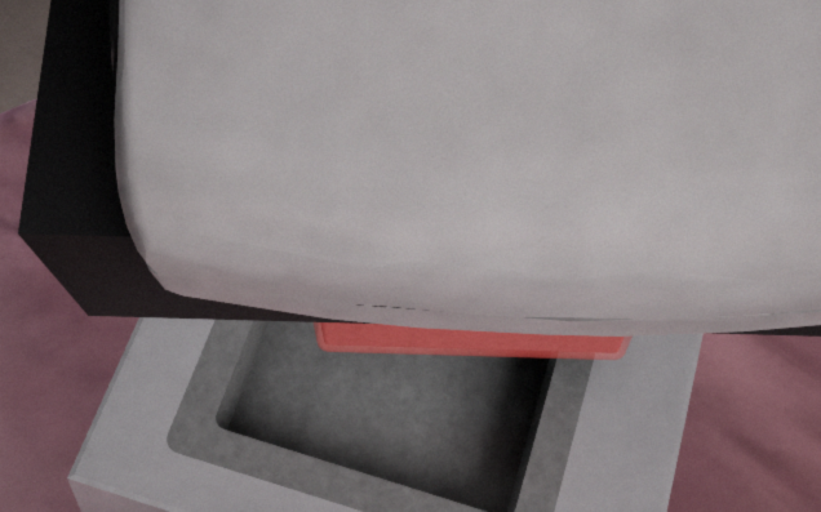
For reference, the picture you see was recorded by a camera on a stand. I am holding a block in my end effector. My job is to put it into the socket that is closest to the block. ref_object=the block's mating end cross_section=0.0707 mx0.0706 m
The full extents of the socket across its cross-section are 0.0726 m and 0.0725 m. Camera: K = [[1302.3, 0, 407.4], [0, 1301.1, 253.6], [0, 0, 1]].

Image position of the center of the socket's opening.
(407, 336)
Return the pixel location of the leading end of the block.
(474, 220)
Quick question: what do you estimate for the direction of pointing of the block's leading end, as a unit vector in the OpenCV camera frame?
[0.01, 0.44, 0.90]
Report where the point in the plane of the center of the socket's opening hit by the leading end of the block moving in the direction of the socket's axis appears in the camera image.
(463, 257)
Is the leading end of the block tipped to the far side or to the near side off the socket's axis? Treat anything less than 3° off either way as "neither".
far side
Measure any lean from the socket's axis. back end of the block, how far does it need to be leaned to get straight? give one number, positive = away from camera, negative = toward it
+3.7°
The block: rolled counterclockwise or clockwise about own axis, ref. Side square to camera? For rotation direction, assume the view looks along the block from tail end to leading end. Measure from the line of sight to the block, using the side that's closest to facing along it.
counterclockwise
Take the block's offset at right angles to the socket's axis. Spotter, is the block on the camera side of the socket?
No
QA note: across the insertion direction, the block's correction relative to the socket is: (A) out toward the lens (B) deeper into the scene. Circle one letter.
A
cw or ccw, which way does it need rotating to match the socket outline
cw
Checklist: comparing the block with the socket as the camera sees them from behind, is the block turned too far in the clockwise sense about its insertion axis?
No
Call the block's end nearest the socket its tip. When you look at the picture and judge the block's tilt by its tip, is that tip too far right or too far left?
The tip is too far right.
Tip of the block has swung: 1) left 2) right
2
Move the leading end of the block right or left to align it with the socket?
left
